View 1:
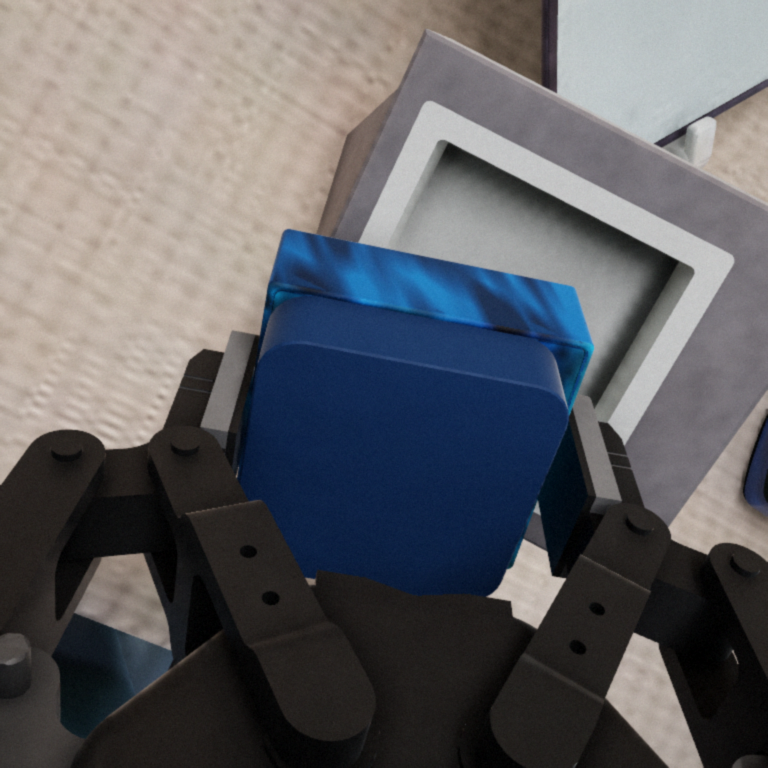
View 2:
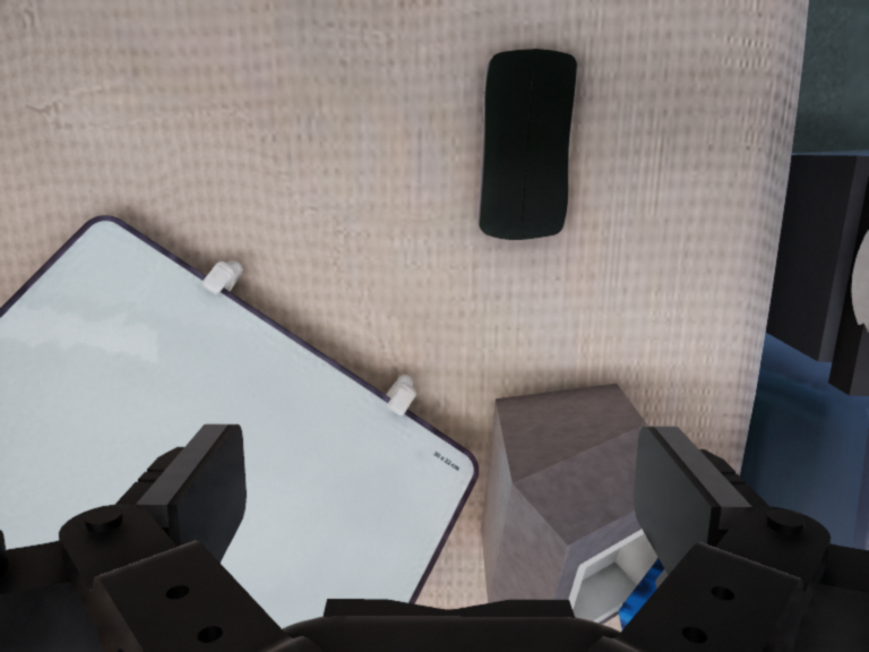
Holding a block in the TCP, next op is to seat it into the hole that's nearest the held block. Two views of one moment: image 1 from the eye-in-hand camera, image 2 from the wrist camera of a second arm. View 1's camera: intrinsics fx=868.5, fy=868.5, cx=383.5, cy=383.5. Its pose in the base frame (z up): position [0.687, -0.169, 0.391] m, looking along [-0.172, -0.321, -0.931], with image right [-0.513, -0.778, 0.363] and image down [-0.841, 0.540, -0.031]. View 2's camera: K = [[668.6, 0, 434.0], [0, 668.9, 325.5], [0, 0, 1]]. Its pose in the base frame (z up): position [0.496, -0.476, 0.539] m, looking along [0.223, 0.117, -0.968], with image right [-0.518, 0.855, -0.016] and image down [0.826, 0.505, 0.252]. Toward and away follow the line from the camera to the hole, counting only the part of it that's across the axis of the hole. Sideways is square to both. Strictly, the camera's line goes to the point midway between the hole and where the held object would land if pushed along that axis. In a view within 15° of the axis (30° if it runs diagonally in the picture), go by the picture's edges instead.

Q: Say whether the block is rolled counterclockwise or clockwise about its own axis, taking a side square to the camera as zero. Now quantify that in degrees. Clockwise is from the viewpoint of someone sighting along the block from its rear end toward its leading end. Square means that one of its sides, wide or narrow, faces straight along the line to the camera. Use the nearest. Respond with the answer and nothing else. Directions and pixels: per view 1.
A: Clockwise, 13°
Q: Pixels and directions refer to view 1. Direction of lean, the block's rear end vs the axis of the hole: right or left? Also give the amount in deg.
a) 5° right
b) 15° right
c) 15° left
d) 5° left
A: b
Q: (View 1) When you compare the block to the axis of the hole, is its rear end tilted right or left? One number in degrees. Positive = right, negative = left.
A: 15
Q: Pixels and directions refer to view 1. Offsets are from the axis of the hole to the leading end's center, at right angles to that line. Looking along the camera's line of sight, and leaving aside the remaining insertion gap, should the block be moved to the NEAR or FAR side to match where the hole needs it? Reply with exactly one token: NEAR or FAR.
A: NEAR
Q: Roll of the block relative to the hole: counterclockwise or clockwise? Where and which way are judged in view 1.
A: Counterclockwise
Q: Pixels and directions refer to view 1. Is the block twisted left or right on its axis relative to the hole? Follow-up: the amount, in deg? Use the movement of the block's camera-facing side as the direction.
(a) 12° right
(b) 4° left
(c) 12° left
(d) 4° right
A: c
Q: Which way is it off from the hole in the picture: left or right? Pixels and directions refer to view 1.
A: Left
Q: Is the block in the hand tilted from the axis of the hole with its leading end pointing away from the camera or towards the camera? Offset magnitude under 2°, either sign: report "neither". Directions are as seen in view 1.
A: Towards
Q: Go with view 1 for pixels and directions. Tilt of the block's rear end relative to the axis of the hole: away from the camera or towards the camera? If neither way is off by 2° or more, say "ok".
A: Away
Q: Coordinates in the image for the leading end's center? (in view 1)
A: (404, 378)
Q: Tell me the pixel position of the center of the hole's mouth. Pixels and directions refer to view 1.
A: (504, 328)
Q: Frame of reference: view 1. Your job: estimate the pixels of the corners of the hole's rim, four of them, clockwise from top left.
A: (440, 135), (706, 275), (560, 499), (324, 373)
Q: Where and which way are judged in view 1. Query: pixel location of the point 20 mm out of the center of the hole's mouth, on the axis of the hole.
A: (497, 350)
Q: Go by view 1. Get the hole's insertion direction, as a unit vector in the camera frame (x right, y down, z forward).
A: [0.20, -0.31, 0.93]
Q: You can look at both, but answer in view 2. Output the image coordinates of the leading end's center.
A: (655, 605)
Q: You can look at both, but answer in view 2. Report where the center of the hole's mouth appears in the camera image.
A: (618, 578)
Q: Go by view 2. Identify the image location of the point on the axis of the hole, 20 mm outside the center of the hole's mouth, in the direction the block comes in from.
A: (644, 605)
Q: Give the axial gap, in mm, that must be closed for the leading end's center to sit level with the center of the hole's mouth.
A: 17.6 mm
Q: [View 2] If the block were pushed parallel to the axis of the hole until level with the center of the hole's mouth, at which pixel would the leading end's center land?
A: (633, 581)
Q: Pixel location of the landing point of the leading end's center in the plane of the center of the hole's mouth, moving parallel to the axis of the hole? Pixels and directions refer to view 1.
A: (417, 357)
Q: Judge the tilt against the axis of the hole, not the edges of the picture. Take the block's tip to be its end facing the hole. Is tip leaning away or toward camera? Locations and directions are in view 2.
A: away
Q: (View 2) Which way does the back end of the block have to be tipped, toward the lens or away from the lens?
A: Away from the lens
